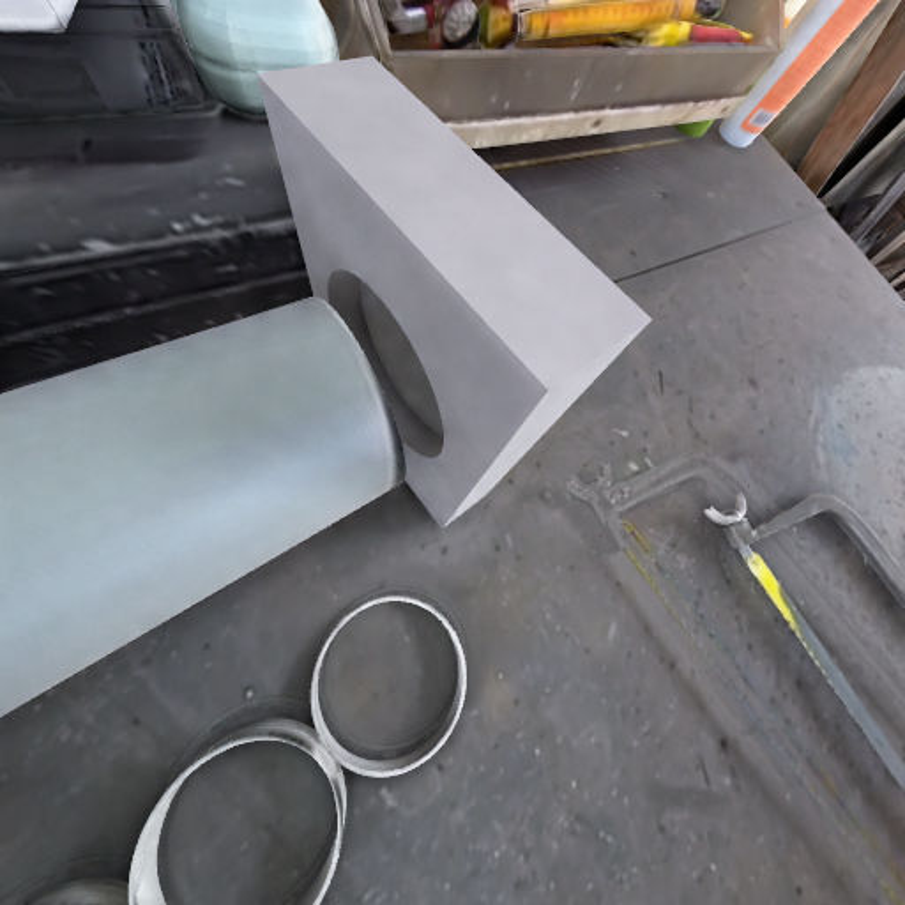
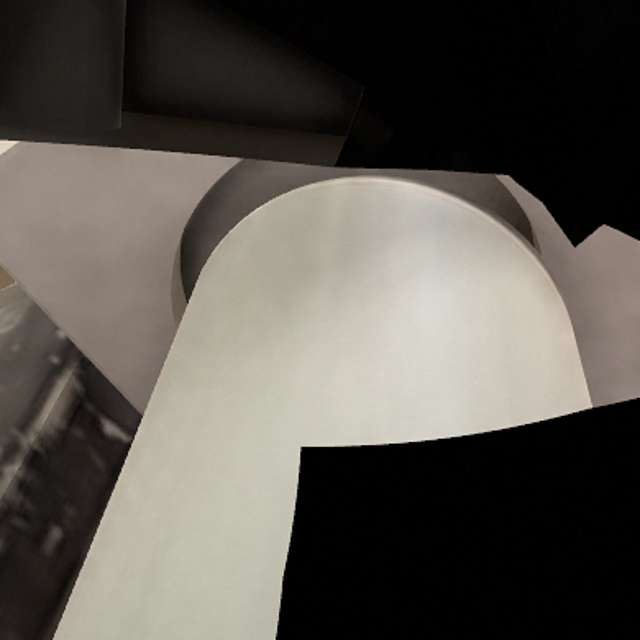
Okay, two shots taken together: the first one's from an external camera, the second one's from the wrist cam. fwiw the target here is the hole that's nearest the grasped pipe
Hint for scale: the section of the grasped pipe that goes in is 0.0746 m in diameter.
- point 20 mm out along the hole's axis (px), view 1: (336, 400)
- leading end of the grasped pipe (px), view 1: (356, 397)
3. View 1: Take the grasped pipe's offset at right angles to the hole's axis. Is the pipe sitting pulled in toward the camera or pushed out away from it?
Pushed out away from the camera, 4.9 mm.
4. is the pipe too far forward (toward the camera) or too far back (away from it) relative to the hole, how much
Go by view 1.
too far back, 4.9 mm
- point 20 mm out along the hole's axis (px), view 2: (362, 356)
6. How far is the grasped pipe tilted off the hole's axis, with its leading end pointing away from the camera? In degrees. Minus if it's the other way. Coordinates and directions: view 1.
0.9
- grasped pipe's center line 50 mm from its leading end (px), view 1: (219, 459)
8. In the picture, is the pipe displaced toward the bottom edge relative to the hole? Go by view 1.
Yes
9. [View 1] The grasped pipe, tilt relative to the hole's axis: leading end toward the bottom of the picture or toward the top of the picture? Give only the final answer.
down
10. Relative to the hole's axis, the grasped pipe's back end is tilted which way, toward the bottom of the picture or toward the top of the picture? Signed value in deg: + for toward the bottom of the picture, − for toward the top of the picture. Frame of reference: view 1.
-4.3
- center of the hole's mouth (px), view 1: (382, 375)
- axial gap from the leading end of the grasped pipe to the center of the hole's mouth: 12.1 mm
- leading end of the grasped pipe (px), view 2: (378, 355)
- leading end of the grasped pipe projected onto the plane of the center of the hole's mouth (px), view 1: (383, 383)
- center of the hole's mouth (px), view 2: (359, 304)
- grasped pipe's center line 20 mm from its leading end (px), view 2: (374, 412)
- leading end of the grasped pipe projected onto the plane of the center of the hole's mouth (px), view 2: (375, 324)
